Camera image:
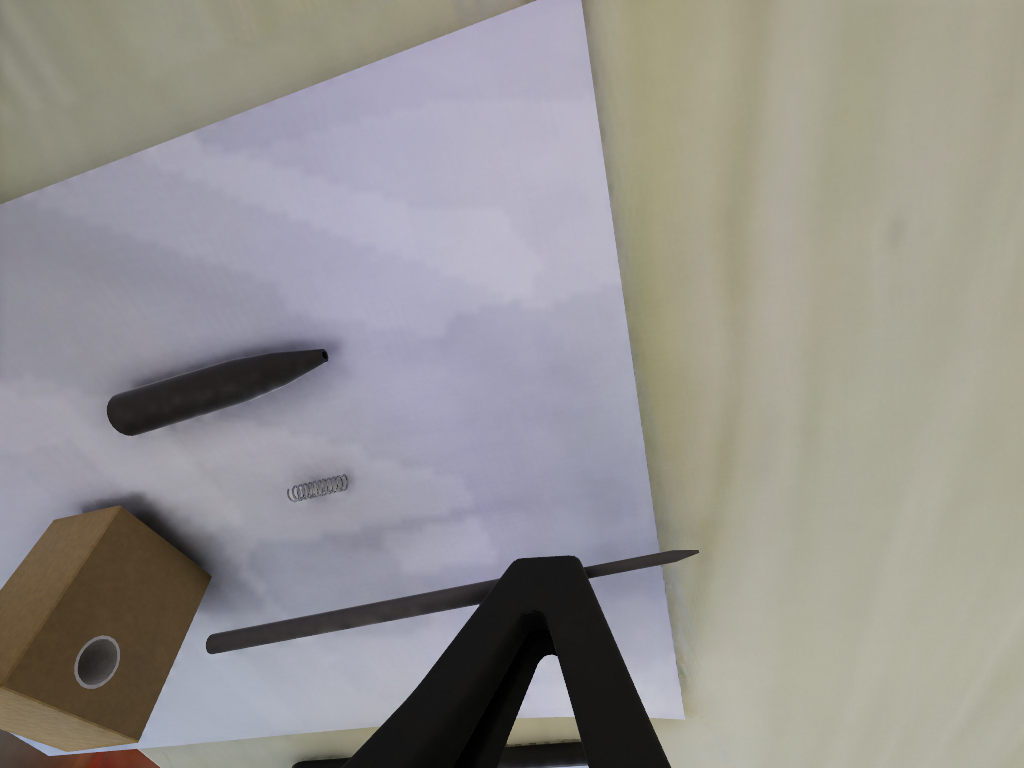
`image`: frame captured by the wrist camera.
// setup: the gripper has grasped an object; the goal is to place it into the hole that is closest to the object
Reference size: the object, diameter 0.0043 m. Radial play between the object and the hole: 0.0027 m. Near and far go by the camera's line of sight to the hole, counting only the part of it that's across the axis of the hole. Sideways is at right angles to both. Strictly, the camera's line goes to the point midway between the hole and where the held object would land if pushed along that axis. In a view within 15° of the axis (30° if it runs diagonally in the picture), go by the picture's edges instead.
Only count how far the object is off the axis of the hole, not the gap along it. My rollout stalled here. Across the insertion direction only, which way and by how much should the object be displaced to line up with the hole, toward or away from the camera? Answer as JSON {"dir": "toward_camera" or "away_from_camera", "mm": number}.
{"dir": "toward_camera", "mm": 1.6}
